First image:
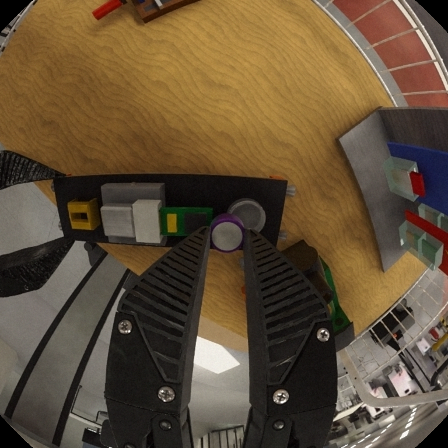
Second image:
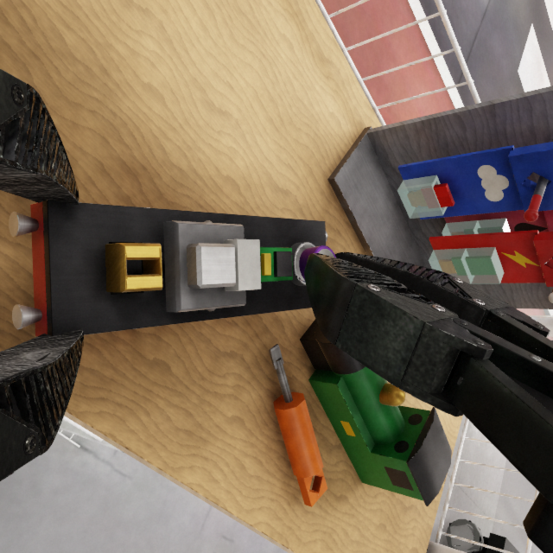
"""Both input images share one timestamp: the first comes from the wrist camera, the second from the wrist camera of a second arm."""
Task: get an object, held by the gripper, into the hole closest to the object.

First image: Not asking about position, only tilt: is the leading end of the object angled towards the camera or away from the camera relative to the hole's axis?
away
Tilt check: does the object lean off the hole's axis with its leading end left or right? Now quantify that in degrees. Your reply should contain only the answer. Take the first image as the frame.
right, 2°
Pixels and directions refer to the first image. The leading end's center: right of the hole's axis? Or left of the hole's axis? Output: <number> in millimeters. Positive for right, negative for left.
-11.9
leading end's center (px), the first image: [226, 229]
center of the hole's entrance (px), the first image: [246, 219]
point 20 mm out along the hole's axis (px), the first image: [253, 235]
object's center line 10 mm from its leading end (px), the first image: [227, 236]
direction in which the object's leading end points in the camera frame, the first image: [0.01, -0.31, 0.95]
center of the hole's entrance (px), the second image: [308, 263]
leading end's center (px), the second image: [310, 266]
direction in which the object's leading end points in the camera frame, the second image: [-0.69, 0.09, 0.72]
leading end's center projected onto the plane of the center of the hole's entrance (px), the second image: [293, 266]
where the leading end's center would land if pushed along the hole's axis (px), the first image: [225, 221]
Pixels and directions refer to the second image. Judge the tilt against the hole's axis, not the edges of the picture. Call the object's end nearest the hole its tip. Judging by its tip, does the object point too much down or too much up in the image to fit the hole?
down
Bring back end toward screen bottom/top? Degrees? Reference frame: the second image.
Toward screen bottom, 5°
